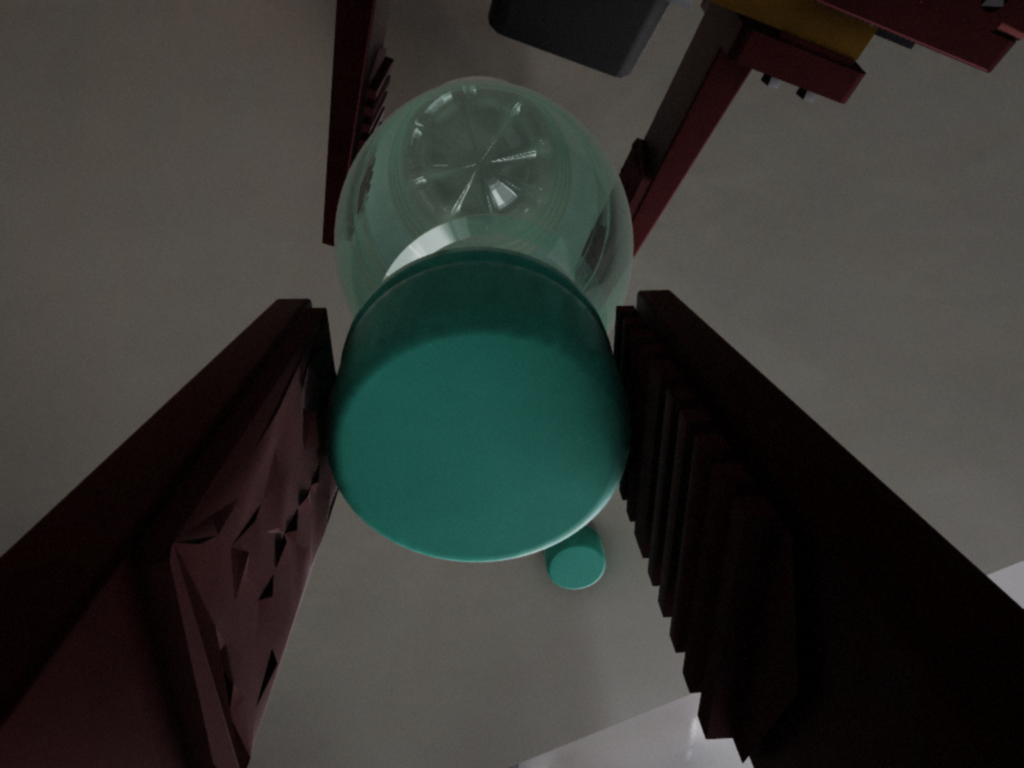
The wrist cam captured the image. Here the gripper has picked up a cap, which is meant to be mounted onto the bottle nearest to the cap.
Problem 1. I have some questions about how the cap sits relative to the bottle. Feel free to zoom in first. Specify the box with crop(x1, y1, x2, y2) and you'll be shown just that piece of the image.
crop(270, 140, 680, 550)
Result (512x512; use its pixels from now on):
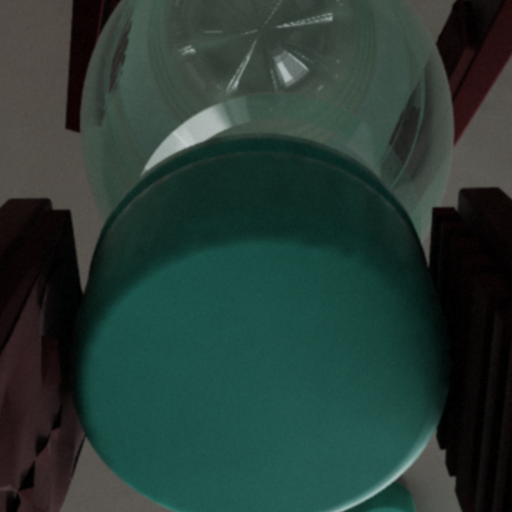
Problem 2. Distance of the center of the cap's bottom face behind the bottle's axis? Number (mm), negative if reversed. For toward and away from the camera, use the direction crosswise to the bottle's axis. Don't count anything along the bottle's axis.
0.3
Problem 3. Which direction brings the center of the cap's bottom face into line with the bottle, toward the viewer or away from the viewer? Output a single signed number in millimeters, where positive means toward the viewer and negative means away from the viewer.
0.3
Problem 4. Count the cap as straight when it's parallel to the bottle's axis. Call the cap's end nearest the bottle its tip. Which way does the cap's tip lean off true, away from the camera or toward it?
Toward
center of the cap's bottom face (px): [260, 292]
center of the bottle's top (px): [275, 244]
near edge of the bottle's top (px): [270, 94]
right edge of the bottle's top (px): [422, 238]
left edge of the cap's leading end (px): [93, 299]
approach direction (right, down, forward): [-0.05, -0.43, 0.90]
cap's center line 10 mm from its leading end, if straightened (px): [261, 339]
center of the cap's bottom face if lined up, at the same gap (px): [278, 289]
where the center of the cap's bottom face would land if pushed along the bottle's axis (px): [259, 246]
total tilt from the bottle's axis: 5°
